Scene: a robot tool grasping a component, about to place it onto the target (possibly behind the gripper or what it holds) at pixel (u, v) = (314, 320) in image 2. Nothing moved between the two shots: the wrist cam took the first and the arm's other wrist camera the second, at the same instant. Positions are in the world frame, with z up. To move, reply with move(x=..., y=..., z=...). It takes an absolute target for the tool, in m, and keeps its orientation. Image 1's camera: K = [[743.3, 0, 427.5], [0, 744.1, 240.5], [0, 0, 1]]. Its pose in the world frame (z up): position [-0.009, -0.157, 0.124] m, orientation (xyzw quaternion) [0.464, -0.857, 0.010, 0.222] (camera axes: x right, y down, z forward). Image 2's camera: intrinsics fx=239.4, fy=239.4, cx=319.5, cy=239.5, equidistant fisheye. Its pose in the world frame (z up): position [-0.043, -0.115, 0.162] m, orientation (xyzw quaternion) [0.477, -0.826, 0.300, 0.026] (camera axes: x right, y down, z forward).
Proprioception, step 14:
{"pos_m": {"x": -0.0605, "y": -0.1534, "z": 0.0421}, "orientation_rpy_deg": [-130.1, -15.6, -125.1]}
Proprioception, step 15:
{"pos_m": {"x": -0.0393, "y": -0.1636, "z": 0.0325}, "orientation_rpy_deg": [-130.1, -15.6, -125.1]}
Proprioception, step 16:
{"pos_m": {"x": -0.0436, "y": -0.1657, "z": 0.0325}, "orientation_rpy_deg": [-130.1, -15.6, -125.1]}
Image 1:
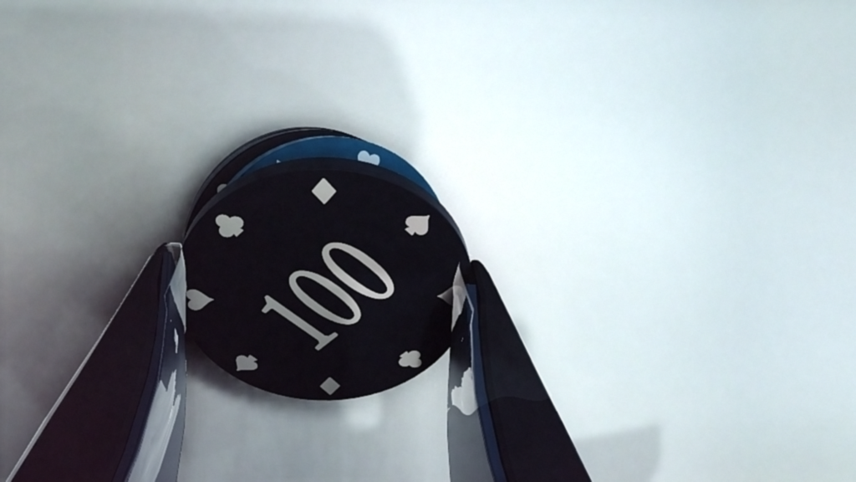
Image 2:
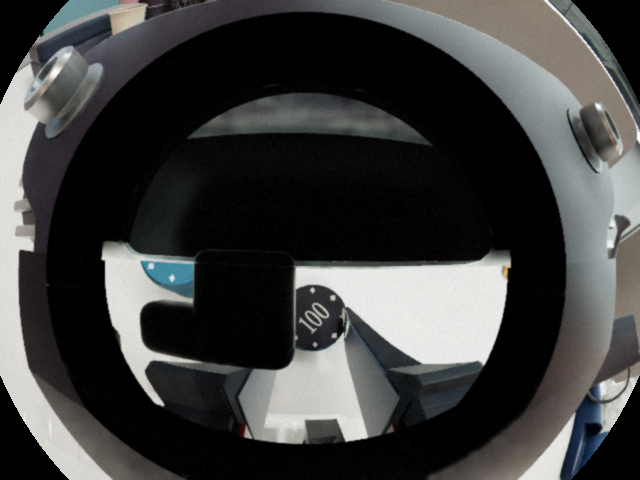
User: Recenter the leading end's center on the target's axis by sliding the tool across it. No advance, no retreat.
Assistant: move(x=-0.0458, y=-0.1685, z=0.0325)
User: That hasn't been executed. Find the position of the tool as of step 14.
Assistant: {"x": -0.0605, "y": -0.1534, "z": 0.0421}
